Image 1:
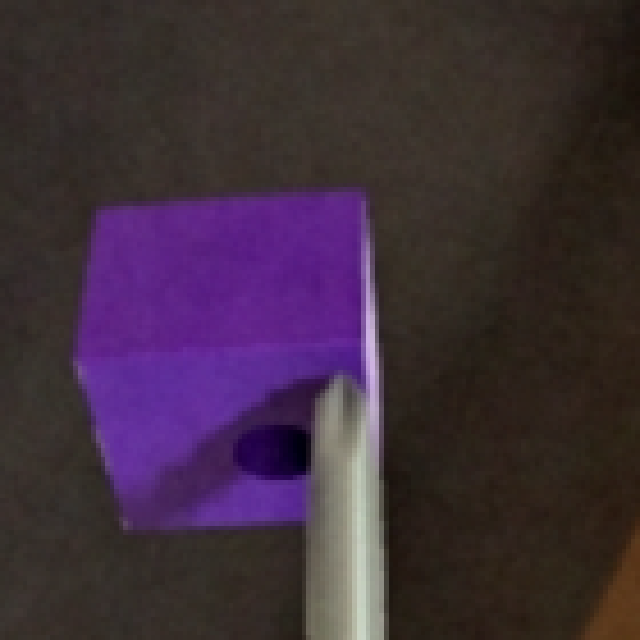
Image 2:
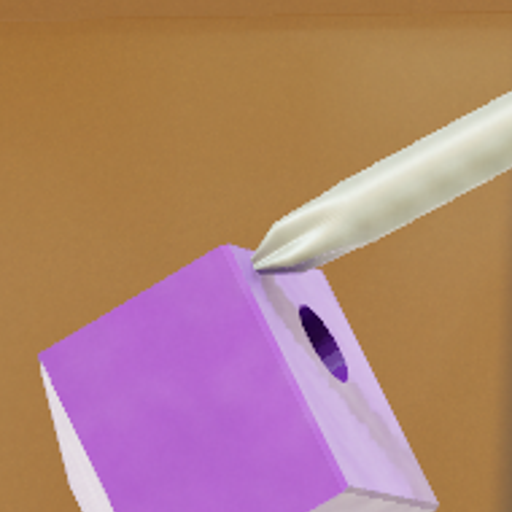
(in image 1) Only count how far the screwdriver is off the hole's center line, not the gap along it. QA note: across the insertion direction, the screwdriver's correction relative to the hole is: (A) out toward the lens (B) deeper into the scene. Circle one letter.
B
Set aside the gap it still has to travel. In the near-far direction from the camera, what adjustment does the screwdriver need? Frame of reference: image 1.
Move it farther from the camera.
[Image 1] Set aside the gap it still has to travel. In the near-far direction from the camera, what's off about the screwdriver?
It's too near the camera.
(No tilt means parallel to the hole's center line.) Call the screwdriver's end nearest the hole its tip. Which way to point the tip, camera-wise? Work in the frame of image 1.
Away from the camera.
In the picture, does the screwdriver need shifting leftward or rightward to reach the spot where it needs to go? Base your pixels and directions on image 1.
It needs shifting leftward.
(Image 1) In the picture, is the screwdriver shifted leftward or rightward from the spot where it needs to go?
It's shifted rightward.
